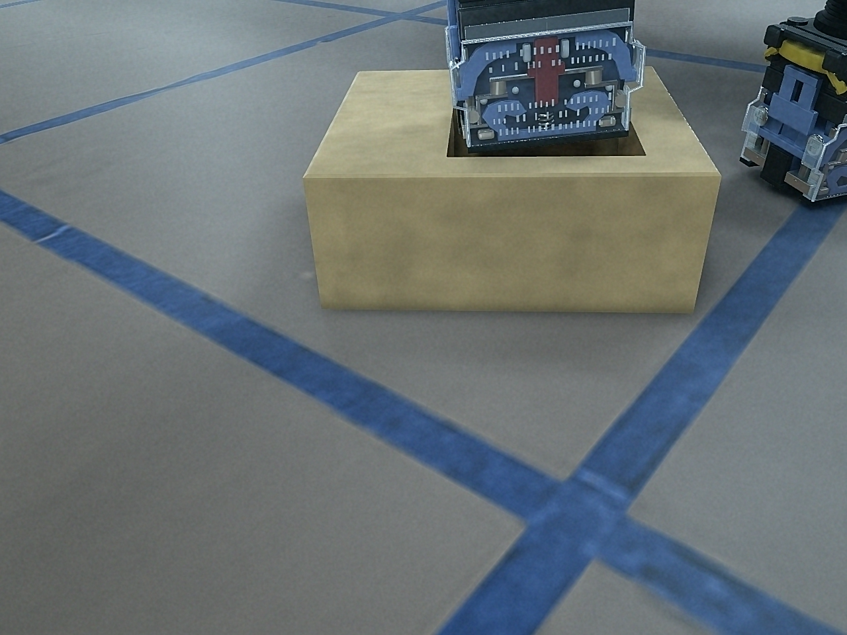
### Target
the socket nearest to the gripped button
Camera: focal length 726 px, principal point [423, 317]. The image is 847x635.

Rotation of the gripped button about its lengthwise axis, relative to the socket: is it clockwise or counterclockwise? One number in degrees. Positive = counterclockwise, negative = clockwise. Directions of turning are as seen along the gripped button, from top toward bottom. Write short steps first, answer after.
Across its bottom, its midline runs from [458, 128] to [618, 110]
Matched to the socket, that would run from [458, 125] to [620, 113]
So it's rolled about 5° counterclockwise
So: 5

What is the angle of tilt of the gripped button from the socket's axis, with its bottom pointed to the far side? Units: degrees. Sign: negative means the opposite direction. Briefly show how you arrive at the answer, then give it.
If it were straight, the gripped button would be seen about 71° from end-on
It's seen about 68° from end-on
Its top leans 71 - 68 = 3° to the near side, so its bottom points to the far side
So: 3

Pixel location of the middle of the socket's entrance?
[540, 128]

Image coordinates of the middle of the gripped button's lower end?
[538, 119]

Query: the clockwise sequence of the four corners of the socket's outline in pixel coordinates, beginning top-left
[453, 105], [622, 103], [646, 155], [446, 157]

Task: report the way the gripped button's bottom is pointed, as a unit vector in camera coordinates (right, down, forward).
[0.11, 0.80, 0.59]

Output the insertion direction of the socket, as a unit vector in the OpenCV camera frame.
[0.04, 0.82, 0.57]

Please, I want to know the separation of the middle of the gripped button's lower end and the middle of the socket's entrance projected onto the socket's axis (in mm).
2.0

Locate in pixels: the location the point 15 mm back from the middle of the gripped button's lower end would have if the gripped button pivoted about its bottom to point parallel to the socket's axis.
[541, 46]
